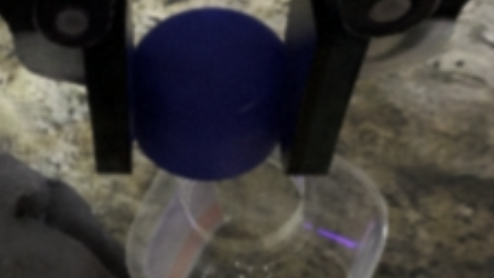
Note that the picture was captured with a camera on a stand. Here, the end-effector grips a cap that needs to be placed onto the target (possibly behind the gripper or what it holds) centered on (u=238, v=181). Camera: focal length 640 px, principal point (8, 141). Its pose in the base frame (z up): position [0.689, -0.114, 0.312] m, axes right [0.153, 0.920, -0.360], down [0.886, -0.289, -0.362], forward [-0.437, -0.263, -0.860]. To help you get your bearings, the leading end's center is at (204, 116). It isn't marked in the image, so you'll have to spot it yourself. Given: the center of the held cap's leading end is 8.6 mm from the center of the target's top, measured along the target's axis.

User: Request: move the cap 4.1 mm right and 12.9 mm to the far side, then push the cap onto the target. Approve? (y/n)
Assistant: No. That move goes the wrong way. Swing the cap's upper end 8 degrees left and 7 degrees to the near side, pivoting on its leading end. Shift the cap 4.1 mm right and 12.9 mm to the near side. Then push it straight on.

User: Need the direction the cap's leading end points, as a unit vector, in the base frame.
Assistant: [0.11, -0.16, -0.98]

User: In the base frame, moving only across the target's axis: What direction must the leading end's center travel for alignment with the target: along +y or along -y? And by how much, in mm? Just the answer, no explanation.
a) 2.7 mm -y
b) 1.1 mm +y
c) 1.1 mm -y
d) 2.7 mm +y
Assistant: d

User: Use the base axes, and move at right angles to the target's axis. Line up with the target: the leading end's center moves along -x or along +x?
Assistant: +x

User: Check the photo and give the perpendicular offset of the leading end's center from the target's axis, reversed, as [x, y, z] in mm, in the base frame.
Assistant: [13.2, 2.7, 0.0]

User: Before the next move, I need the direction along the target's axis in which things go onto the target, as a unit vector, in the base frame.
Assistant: [0.00, 0.00, -1.00]
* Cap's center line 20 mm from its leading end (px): (208, 60)
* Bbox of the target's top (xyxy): [178, 127, 303, 239]
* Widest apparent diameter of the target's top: 126 px
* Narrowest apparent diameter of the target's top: 112 px
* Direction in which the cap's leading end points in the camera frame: [0.22, 0.50, 0.84]
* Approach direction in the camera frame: [0.36, 0.36, 0.86]
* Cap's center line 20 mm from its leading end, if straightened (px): (194, 74)
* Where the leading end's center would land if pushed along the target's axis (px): (208, 131)
